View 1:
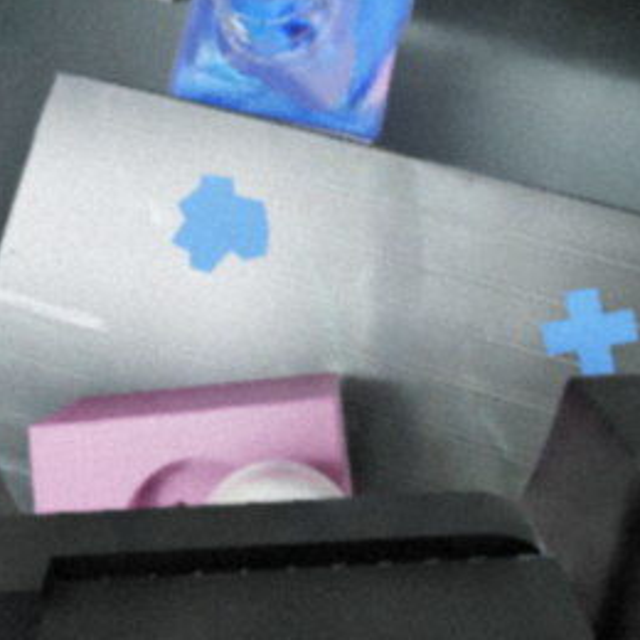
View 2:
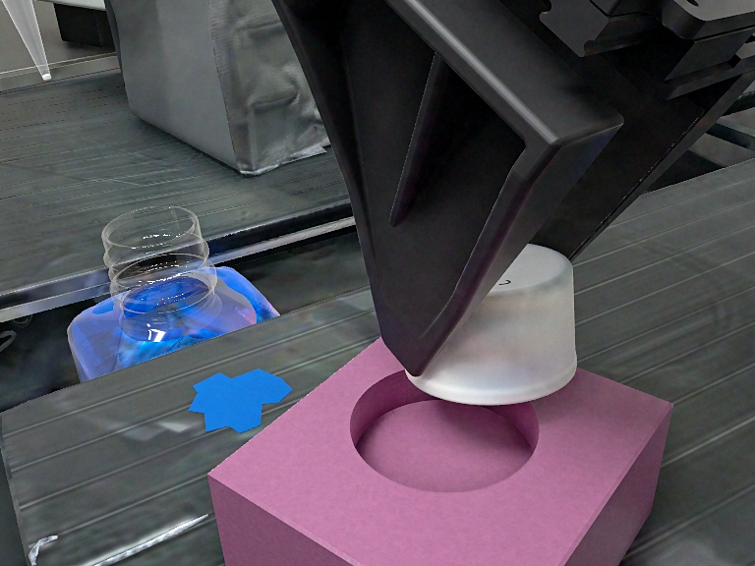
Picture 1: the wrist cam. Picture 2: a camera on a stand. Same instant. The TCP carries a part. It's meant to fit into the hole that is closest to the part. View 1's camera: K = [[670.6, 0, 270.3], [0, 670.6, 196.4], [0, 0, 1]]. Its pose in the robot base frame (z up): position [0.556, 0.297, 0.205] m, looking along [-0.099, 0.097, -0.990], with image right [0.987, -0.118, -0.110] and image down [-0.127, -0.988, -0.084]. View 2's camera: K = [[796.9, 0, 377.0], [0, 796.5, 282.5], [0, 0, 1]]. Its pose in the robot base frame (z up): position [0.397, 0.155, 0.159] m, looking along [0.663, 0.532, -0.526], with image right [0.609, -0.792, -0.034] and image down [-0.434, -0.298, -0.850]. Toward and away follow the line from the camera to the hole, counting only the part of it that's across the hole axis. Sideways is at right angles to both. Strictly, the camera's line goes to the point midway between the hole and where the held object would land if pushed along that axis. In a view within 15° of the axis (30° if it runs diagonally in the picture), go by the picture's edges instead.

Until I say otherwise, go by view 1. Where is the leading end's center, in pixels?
(277, 552)
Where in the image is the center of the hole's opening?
(203, 546)
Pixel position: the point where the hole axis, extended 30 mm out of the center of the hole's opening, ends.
(171, 611)
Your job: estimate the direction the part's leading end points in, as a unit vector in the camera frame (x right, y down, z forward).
[-0.01, 0.26, 0.97]
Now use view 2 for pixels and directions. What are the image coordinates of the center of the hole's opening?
(443, 422)
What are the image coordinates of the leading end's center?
(489, 364)
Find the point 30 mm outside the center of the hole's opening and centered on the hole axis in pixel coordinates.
(445, 312)
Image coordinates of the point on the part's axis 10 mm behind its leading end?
(488, 326)
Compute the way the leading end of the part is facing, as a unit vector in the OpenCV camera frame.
[0.08, 0.94, 0.34]
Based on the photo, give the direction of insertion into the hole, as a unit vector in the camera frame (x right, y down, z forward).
[0.03, 0.85, 0.53]
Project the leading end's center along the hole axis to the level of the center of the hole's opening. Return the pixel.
(488, 380)
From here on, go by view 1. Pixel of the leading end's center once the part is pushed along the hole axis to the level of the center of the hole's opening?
(279, 543)
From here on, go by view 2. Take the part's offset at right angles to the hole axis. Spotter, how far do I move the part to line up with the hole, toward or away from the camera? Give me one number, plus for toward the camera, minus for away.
+16 mm
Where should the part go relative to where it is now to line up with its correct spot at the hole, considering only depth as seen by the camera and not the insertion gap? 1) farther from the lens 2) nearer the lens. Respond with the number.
2
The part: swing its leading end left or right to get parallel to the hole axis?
left
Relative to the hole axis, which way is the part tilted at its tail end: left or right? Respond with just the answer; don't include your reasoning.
left
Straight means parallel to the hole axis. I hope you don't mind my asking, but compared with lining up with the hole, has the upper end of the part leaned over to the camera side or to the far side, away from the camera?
Far side
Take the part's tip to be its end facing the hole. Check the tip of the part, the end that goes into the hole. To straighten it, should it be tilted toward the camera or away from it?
Away from it
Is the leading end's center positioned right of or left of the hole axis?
right
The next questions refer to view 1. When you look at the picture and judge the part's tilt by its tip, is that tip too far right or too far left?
The tip is too far left.
